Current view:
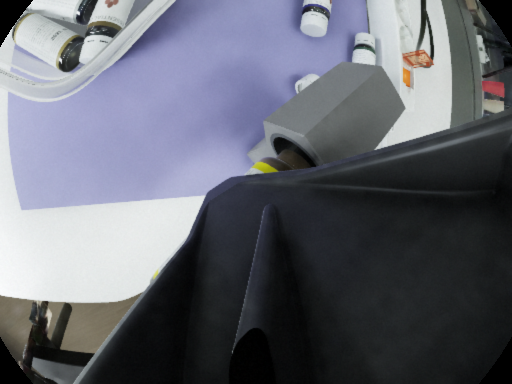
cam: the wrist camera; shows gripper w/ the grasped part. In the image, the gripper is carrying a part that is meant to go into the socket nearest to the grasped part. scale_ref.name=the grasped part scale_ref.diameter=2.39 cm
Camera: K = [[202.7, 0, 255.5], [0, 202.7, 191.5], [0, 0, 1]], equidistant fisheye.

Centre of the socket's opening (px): (297, 164)
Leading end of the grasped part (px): (297, 165)
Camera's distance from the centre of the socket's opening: 8.5 cm
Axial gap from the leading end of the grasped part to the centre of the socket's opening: 2.4 mm
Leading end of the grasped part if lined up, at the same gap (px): (293, 168)
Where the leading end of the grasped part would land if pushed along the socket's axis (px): (301, 161)

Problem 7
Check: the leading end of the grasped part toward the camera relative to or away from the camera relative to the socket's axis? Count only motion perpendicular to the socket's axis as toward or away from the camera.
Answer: Toward

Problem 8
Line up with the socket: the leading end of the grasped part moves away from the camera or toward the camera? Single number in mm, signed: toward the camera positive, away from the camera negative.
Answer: -6.4

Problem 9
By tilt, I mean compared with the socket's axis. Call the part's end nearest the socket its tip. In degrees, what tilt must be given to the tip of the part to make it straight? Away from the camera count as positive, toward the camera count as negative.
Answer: -4°

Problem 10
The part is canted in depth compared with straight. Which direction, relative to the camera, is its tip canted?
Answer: Away from the camera

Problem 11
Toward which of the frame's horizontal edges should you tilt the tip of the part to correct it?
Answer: Toward the bottom edge

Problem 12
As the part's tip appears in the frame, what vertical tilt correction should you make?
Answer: Tip tilted down
